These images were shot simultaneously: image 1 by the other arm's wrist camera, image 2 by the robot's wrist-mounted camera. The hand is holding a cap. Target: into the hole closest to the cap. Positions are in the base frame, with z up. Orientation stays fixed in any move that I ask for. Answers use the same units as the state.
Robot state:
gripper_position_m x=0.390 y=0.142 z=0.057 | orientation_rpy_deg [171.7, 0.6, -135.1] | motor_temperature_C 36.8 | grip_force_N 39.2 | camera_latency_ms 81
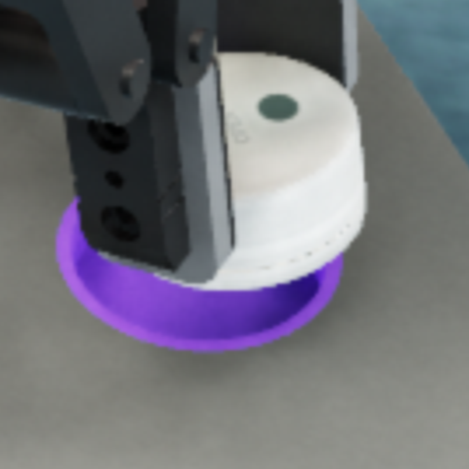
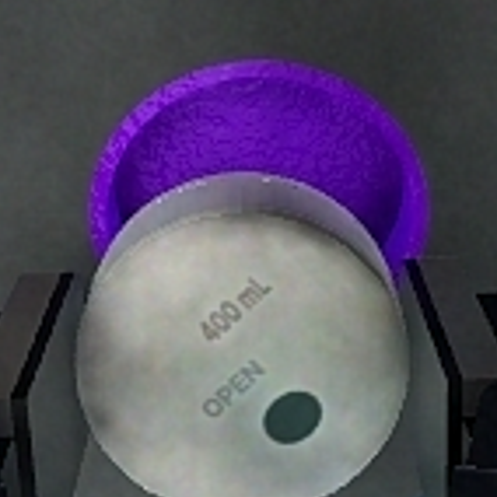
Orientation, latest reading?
[171.7, 0.6, -135.1]

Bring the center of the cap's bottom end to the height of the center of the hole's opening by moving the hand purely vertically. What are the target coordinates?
x=0.390 y=0.142 z=0.043
